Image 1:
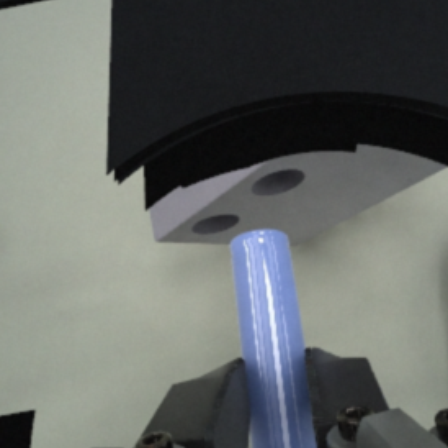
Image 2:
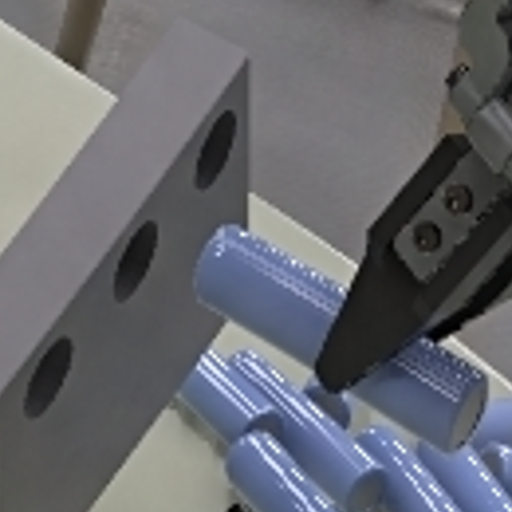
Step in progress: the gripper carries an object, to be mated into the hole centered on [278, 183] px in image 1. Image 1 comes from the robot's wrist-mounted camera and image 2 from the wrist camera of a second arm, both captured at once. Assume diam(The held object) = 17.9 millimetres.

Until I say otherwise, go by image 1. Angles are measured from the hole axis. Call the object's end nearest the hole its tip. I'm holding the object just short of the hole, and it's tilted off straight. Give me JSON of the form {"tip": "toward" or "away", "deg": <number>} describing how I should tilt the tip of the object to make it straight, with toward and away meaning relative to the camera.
{"tip": "toward", "deg": 2}

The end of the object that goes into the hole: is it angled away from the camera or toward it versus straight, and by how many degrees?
Away from the camera, 2°

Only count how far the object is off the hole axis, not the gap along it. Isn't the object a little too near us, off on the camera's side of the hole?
Yes

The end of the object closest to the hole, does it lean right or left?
It leans right.

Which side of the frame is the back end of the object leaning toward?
Left

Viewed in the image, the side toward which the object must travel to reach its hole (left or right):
Right
